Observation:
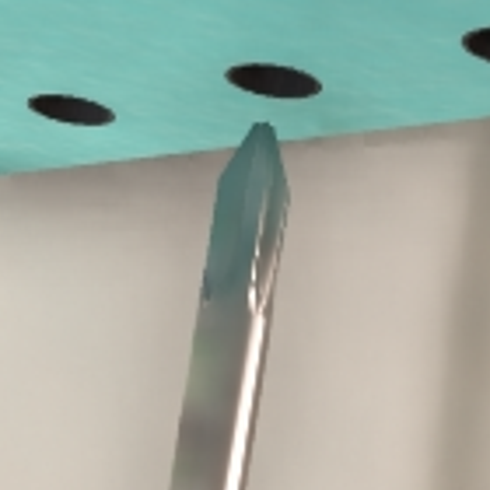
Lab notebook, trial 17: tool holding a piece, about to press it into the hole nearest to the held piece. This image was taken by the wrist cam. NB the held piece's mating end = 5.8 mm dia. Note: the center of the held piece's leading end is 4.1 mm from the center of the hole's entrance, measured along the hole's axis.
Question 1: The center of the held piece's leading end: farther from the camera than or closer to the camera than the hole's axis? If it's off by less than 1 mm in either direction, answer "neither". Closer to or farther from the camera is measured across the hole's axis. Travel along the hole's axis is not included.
Closer
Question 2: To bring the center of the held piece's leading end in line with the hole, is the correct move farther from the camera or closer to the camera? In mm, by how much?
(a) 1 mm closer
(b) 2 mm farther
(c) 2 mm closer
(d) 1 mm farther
b
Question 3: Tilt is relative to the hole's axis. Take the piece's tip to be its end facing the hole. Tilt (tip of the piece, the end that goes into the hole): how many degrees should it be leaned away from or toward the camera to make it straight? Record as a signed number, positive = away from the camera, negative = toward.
-5°
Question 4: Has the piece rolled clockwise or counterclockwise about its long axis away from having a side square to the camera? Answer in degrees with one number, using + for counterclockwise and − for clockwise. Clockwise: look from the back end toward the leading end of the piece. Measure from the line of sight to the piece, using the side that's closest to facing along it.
30
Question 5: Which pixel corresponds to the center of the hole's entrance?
(273, 81)
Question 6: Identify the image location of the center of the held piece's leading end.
(264, 125)
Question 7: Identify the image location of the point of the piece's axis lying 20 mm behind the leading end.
(225, 374)
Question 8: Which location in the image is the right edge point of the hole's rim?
(316, 87)
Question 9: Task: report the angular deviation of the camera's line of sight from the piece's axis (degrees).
67°
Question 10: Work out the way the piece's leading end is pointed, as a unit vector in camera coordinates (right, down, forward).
[0.16, -0.98, 0.12]
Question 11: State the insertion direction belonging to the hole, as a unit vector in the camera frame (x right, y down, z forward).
[0.15, -0.99, 0.03]
